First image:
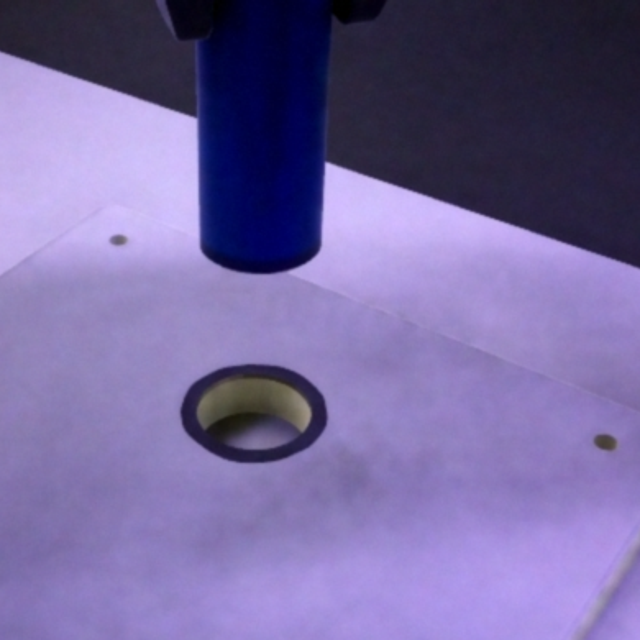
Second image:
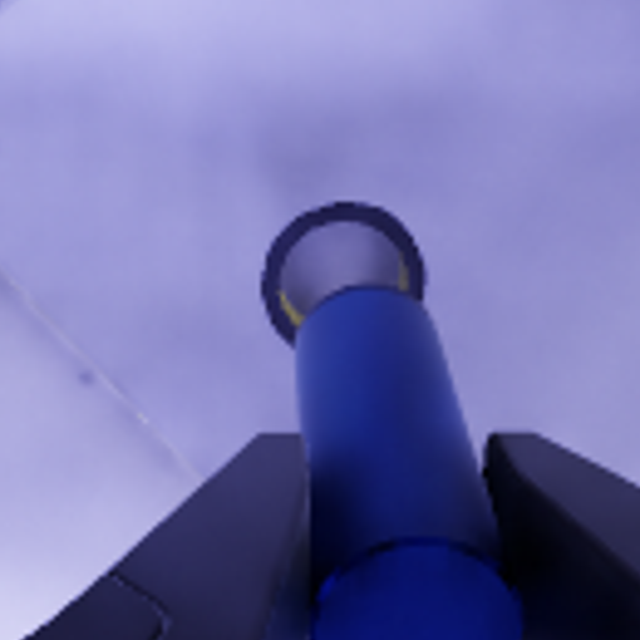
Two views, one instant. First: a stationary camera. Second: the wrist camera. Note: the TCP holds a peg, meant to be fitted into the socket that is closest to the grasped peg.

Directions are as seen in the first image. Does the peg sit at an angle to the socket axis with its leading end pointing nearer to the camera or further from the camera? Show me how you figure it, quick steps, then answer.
Leading end at (260, 246)
30 mm back along its center line: (263, 19)
If it were straight, that would be at (265, 29)
The difference has a component of 10.5 px further from the camera
At about 3.63 px/mm, that's 10.5 / 3.63 = 2.9 mm
Its back end leans asin(2.9 / 30) = 6° that way, so its leading end points nearer to the camera
So: Nearer

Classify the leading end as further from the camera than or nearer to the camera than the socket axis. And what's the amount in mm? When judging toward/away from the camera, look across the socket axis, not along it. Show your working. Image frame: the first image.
The first image: leading end at (260, 246), socket at (253, 410)
The second image: leading end at (366, 348), socket at (343, 284)
Let g be the gap along the axis, d the offset away from the first image's camera, and s the offset to the right in the first image
s ≈ 0.4 mm
In the first image it looks 21.7 mm out along the axis: 0.75 g + 0.66 d = 21.7
In the second image it looks 7.5 mm out along the axis: 0.29 g + 0.81 d - 0.51 s = 7.5
Solving: g = 30.0 mm, d = -1.2 mm
So: Nearer, 1.2 mm

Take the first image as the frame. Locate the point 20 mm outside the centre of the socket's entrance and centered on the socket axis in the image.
(256, 302)

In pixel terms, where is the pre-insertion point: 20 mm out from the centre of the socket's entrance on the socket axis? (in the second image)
(356, 332)

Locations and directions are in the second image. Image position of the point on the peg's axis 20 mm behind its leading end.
(382, 436)

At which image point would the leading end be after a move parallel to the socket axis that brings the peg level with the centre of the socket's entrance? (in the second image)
(344, 272)

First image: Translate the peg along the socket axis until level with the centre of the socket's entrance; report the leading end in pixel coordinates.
(256, 417)

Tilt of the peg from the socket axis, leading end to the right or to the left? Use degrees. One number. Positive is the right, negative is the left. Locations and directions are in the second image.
3
